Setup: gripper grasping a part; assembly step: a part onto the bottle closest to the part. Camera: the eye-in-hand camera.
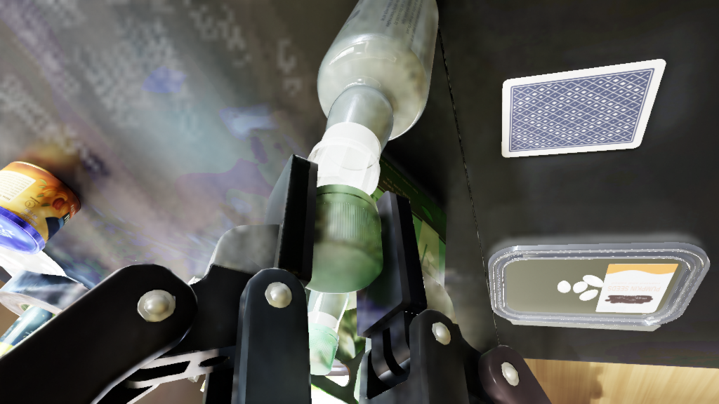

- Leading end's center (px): [336, 214]
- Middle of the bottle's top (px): [333, 197]
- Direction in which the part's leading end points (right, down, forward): [-0.03, -0.71, 0.70]
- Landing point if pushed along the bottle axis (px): [340, 202]
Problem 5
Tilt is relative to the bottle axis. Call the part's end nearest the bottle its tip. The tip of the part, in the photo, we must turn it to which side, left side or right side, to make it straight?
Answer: right
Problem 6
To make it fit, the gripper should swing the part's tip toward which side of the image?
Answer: Right
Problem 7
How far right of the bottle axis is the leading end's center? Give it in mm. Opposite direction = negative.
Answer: 2
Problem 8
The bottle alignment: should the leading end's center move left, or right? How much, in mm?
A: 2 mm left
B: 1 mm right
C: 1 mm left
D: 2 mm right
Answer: A
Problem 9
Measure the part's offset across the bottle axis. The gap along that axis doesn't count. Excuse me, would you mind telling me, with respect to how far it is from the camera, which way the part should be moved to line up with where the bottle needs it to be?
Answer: Nearer the camera
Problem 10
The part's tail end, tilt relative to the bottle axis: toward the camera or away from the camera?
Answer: Toward
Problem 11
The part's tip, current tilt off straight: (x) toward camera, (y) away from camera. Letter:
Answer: y
